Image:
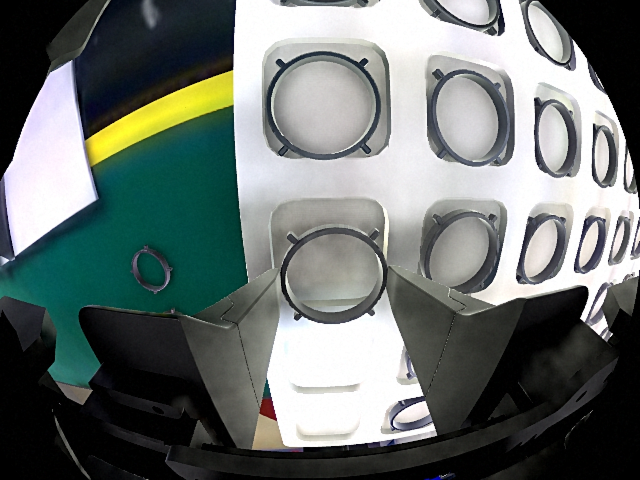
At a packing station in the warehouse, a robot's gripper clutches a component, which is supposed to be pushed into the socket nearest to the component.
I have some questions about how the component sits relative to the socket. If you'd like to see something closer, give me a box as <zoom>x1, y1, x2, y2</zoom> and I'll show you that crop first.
<zoom>210, 150, 440, 380</zoom>
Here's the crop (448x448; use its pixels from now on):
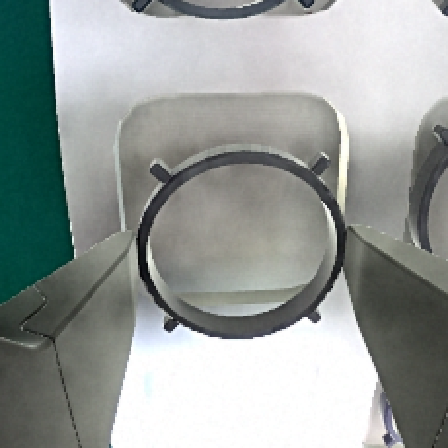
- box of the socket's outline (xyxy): [109, 90, 351, 307]
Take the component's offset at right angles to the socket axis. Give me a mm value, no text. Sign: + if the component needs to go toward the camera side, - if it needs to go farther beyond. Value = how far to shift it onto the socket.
7.7
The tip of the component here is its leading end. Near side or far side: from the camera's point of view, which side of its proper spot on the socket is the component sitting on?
Far side
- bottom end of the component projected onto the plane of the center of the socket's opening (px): (239, 237)
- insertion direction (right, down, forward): [-0.04, -0.32, 0.95]
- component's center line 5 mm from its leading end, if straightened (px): (242, 250)
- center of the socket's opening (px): (233, 207)
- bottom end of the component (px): (240, 240)
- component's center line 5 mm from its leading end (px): (242, 250)
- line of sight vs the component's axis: 26°
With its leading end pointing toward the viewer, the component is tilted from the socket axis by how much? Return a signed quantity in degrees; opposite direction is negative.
-1
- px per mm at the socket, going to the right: 4.4
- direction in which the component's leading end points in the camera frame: [-0.05, -0.31, 0.95]
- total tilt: 1°
